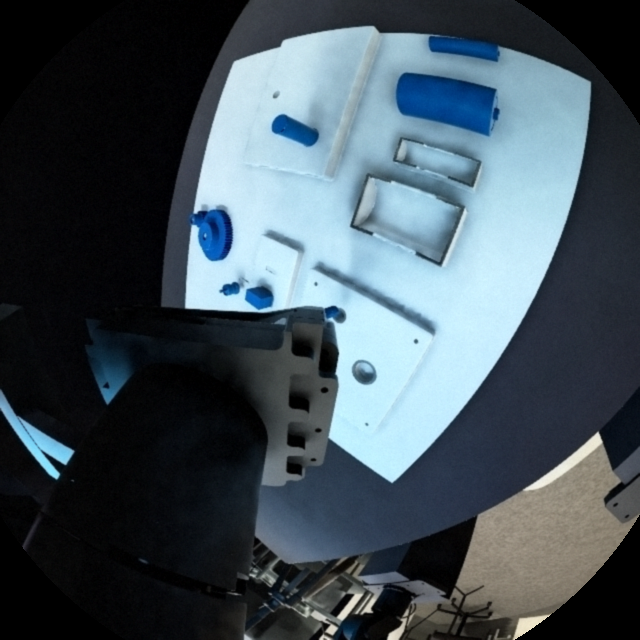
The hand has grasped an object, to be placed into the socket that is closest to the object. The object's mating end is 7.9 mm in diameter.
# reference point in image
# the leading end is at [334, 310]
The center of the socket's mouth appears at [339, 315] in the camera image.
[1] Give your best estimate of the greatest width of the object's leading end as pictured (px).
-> 11 px
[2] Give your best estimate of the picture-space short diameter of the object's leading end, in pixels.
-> 8 px
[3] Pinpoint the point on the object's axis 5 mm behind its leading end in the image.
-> [330, 312]
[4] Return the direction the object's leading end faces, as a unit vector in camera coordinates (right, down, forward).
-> [0.67, -0.25, 0.69]
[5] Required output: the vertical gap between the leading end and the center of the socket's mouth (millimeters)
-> 11 mm
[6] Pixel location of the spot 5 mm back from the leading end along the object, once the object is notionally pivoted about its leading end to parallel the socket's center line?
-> [330, 312]
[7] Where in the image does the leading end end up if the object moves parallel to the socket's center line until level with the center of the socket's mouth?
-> [342, 307]
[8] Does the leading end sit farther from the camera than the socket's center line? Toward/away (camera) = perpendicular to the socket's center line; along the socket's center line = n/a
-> no
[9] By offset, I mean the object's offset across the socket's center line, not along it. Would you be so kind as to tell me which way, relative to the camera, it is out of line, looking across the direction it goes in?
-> Toward the camera
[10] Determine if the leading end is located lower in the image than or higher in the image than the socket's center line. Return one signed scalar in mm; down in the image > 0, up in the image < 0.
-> -5
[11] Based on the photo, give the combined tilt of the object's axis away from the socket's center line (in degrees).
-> 7.2°
